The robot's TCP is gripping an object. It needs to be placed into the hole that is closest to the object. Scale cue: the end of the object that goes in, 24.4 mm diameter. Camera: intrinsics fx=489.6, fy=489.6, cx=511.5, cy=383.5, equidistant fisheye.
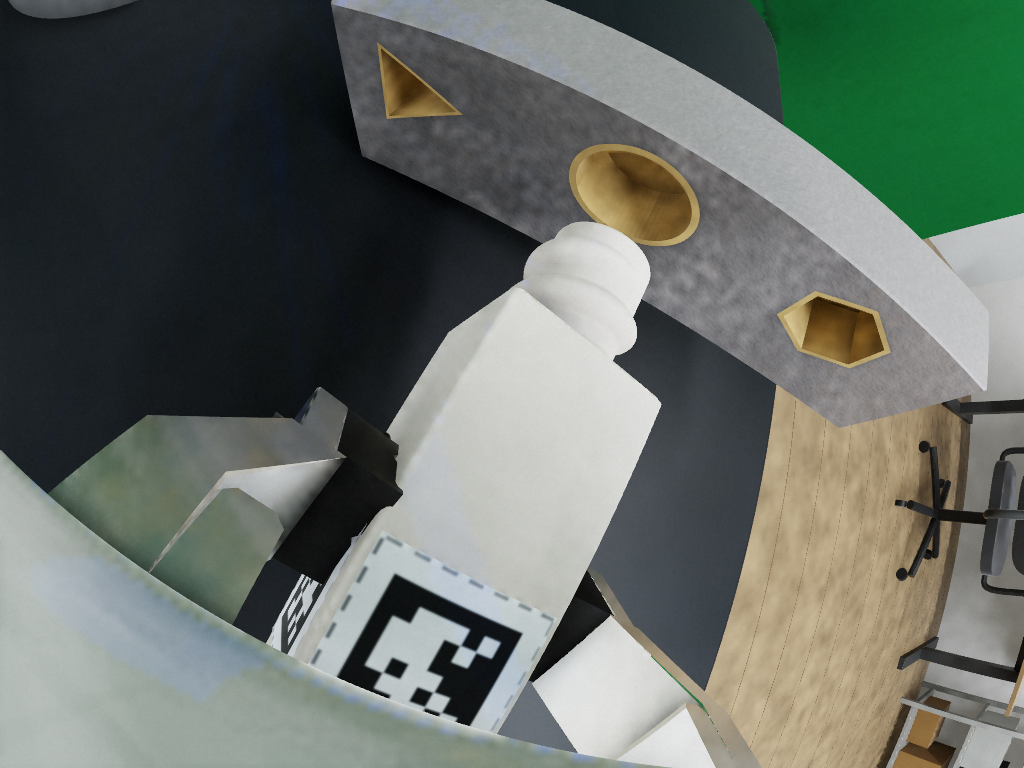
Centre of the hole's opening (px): (632, 198)
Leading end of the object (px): (602, 258)
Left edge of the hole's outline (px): (577, 170)
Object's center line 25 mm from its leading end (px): (547, 362)
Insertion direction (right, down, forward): [0.47, -0.85, 0.25]
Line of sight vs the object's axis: 53 degrees
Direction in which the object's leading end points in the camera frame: [0.46, -0.82, 0.33]
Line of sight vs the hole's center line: 50 degrees
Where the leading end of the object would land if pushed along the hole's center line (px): (633, 200)
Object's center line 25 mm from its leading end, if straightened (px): (545, 365)
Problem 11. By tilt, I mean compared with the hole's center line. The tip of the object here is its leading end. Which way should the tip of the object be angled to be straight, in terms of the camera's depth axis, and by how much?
Toward the camera, 5°
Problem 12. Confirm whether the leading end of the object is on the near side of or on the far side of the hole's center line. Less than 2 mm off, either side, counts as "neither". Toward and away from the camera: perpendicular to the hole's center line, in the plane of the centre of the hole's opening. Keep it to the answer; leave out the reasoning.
neither
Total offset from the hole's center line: 0.6 mm
